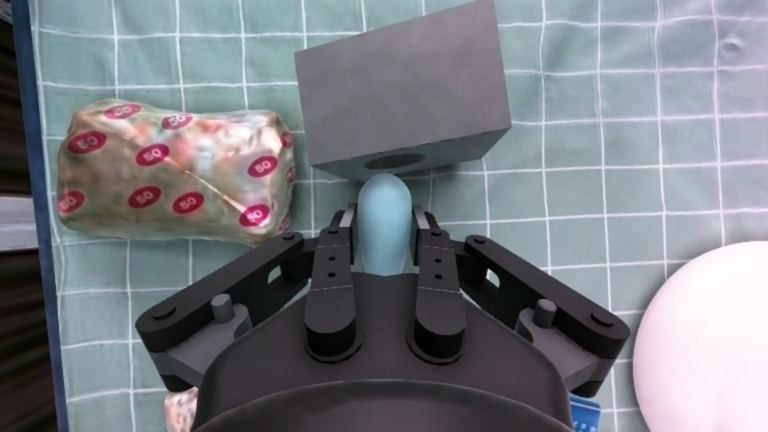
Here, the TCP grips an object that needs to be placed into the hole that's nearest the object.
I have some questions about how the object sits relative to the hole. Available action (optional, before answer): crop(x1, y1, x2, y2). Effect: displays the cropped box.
crop(320, 120, 490, 290)
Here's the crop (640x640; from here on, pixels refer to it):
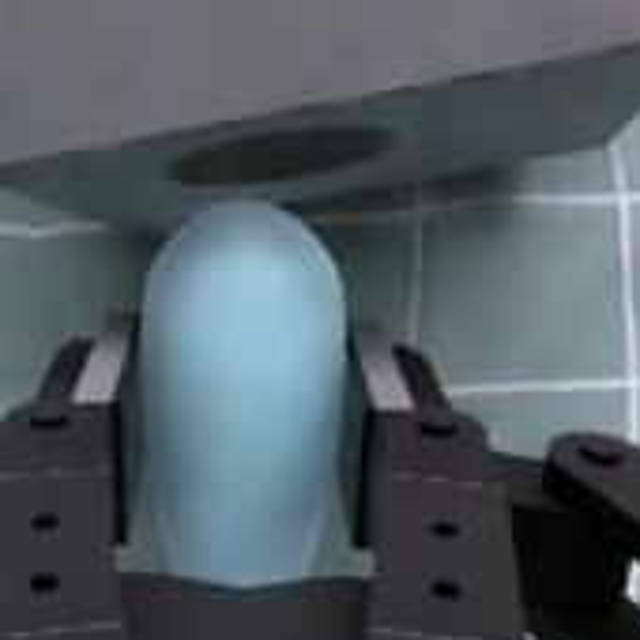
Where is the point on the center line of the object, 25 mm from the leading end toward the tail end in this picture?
(243, 363)
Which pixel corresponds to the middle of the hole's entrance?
(281, 159)
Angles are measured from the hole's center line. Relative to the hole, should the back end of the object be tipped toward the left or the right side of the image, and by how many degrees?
Toward the right side, 8 degrees
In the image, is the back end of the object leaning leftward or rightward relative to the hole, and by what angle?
Leftward, 8°
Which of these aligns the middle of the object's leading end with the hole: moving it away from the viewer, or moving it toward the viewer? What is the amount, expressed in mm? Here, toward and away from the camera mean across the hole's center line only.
Can't tell exactly from this view: somewhere between 5.0 mm toward and 7.0 mm away. I'd look again from closer, or from another side.
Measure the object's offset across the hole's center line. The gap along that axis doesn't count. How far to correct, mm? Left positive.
-6.7 mm
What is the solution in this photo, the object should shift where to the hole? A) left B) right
B
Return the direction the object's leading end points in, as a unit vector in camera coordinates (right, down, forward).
[0.01, -1.00, 0.00]
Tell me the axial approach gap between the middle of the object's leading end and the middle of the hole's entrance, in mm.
6.3 mm
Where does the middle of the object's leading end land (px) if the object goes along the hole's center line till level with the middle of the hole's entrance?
(238, 161)
